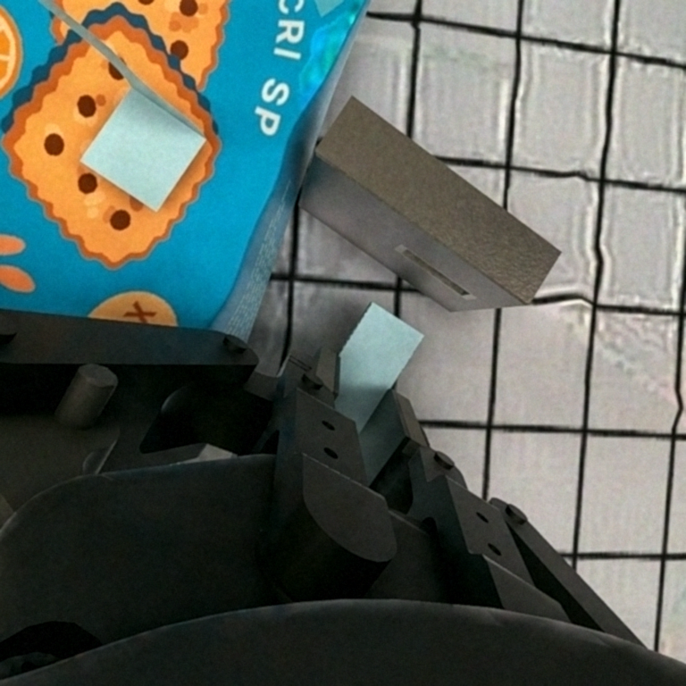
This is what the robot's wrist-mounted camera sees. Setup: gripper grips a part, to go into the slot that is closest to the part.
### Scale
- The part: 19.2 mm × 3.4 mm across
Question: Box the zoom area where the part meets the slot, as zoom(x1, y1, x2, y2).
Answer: zoom(320, 210, 540, 430)
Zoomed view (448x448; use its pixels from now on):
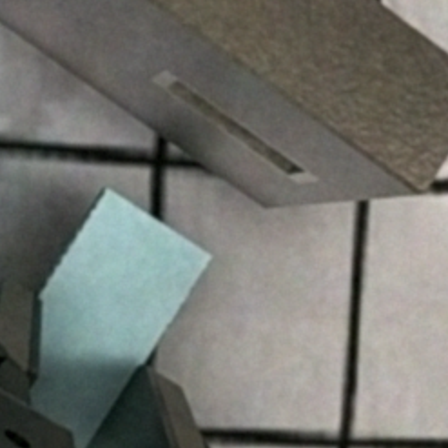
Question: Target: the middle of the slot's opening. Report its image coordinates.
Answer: (234, 129)
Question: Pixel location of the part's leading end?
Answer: (158, 221)
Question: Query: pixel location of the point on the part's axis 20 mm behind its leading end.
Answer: (86, 334)
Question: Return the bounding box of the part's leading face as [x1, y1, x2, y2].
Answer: [103, 186, 213, 256]
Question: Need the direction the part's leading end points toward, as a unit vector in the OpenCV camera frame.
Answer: [0.53, -0.84, -0.04]
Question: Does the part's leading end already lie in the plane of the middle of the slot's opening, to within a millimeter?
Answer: No
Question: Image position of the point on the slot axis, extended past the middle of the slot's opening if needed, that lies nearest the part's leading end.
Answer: (173, 224)
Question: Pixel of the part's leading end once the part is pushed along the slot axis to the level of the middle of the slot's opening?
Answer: (217, 129)
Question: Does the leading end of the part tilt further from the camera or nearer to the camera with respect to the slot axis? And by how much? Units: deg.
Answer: Nearer, 5.9°
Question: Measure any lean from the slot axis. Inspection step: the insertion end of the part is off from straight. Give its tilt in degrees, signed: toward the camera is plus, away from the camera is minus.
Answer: 5.9°
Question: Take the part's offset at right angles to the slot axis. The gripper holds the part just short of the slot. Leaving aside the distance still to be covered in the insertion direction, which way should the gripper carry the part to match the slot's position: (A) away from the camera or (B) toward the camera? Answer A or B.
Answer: B
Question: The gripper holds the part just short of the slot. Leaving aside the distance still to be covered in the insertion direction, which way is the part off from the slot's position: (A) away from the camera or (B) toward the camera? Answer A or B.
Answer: A
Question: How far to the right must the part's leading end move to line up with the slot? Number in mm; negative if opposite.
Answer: 2
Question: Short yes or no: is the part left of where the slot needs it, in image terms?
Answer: Yes
